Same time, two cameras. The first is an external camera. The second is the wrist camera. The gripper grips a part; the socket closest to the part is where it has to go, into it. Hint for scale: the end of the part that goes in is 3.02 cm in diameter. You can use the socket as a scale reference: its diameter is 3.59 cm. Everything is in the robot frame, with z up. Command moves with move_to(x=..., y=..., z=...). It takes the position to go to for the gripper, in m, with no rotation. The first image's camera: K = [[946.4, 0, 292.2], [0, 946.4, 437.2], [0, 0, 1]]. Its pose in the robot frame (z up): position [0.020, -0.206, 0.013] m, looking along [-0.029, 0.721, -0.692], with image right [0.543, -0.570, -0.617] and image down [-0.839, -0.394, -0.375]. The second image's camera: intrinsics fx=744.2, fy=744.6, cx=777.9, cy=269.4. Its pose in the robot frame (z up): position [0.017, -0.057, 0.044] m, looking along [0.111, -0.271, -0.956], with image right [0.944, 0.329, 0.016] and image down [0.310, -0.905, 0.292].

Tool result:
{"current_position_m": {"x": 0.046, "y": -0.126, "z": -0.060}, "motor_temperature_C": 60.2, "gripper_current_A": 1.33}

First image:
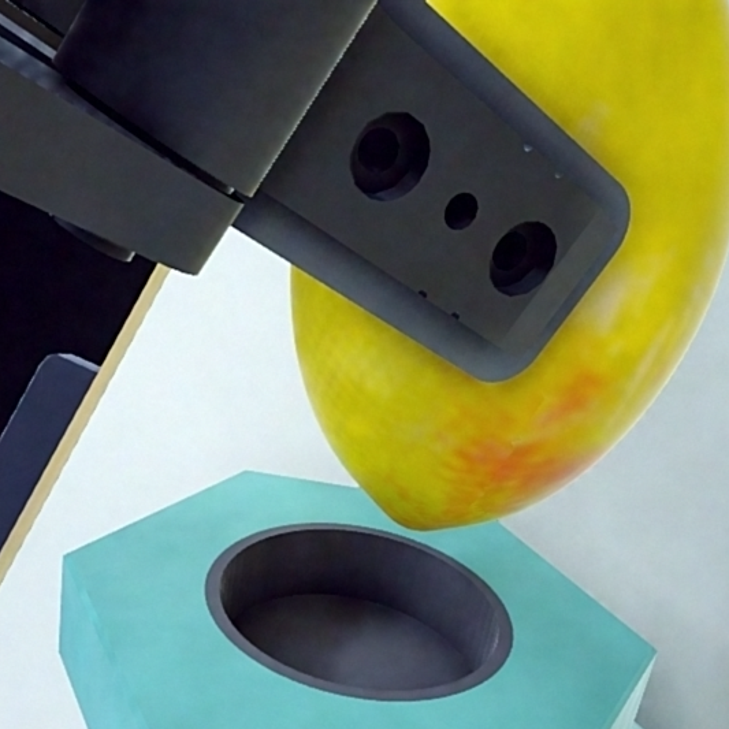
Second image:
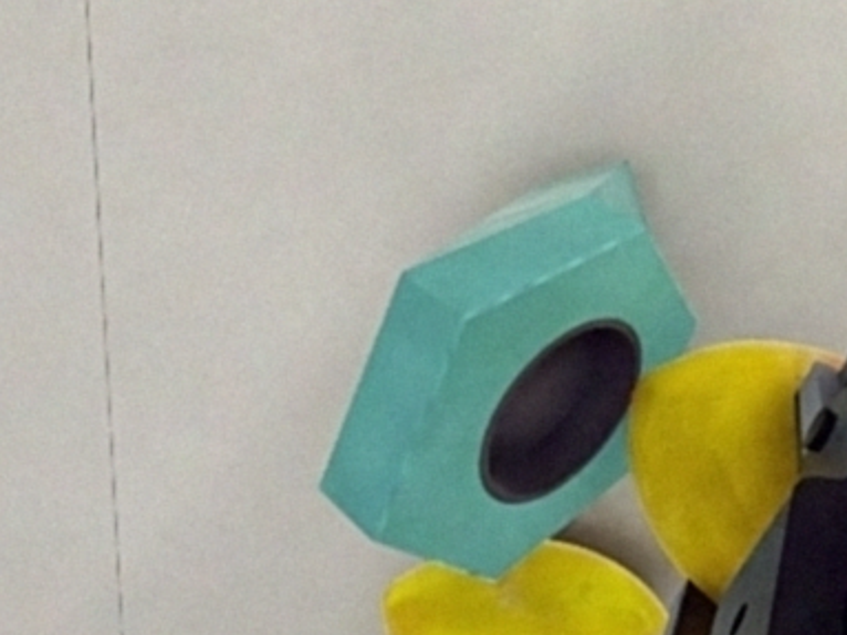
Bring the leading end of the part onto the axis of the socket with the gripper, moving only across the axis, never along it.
move_to(x=0.039, y=-0.132, z=-0.049)
